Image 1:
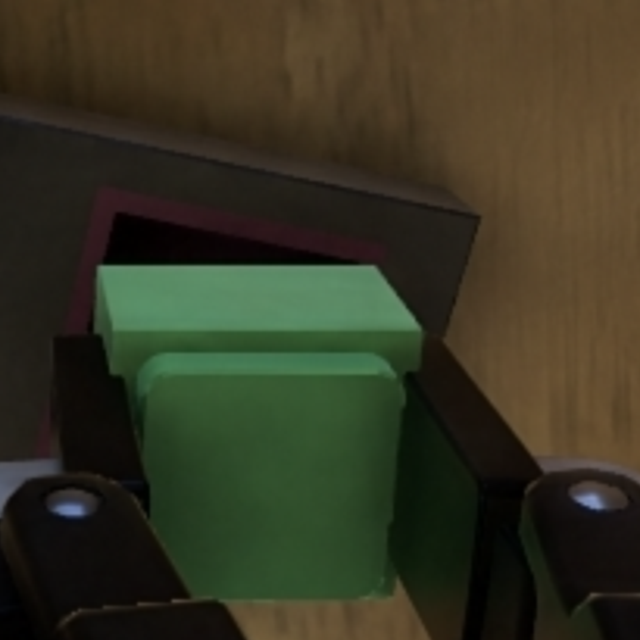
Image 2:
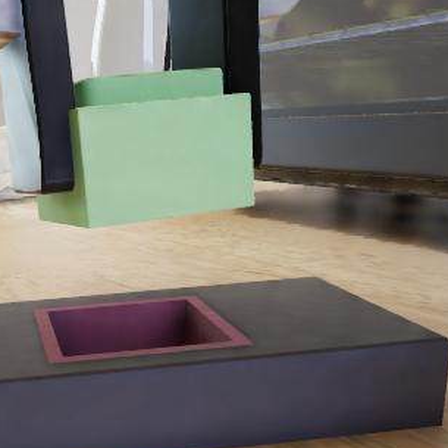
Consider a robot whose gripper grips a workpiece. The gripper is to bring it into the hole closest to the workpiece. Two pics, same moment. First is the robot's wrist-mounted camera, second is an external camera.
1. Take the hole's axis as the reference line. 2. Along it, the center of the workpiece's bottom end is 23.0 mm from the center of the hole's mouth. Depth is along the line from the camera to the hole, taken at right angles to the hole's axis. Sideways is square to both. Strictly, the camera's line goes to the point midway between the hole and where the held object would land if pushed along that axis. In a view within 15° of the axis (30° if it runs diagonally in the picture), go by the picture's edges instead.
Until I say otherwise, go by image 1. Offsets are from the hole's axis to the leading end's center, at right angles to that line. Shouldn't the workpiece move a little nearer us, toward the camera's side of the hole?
No
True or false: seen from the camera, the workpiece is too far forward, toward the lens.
True
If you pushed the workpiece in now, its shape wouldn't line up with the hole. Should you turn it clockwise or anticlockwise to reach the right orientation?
Turn it clockwise.
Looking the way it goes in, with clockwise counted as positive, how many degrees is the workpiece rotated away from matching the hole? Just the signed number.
-11
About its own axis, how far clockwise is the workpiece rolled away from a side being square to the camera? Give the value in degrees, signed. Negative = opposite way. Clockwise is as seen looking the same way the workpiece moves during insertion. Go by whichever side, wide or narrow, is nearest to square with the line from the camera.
23
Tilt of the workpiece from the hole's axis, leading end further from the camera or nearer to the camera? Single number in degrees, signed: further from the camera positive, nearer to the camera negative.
-4
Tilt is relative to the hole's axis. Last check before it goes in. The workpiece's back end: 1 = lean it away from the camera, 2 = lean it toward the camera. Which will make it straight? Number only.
2
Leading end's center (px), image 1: (228, 392)
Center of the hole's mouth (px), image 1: (207, 353)
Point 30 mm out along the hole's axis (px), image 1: (242, 440)
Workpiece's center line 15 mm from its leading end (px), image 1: (251, 450)
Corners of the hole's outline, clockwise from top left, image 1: (115, 211), (360, 262), (296, 488), (60, 442)
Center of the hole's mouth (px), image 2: (131, 324)
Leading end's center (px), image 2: (138, 213)
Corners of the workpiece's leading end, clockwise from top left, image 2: (38, 220), (176, 202), (255, 206), (89, 229)
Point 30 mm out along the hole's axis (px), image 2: (127, 175)
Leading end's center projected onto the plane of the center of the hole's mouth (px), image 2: (141, 328)
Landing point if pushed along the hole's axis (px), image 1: (202, 330)
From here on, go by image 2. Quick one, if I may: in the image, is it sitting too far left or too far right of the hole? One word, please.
right
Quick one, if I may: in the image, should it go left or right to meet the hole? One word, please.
left
